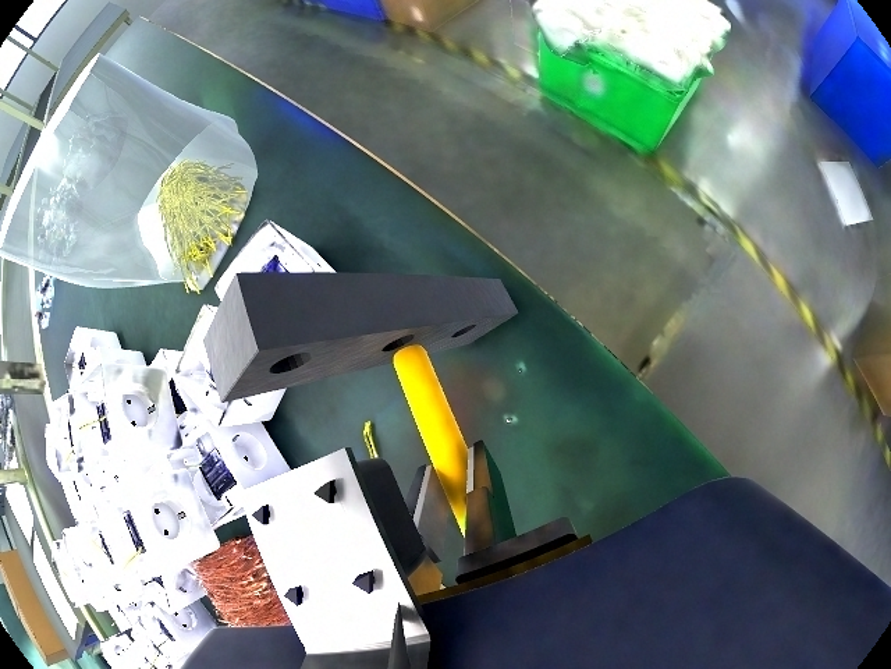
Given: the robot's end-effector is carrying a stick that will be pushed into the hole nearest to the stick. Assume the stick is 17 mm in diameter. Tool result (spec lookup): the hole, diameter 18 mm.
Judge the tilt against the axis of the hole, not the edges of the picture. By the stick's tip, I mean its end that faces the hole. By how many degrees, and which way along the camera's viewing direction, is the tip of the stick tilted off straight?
11° away from the camera
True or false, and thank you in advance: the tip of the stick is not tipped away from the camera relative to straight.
False
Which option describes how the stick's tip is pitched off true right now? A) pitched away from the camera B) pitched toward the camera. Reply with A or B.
A
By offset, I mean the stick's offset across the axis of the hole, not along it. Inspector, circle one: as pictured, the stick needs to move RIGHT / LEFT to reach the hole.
Left
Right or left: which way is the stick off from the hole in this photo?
It's off to the right.
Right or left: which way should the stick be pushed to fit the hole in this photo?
It should be pushed to the left.
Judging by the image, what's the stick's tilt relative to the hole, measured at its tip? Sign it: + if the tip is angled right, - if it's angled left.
4°
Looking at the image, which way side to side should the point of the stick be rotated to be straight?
Left
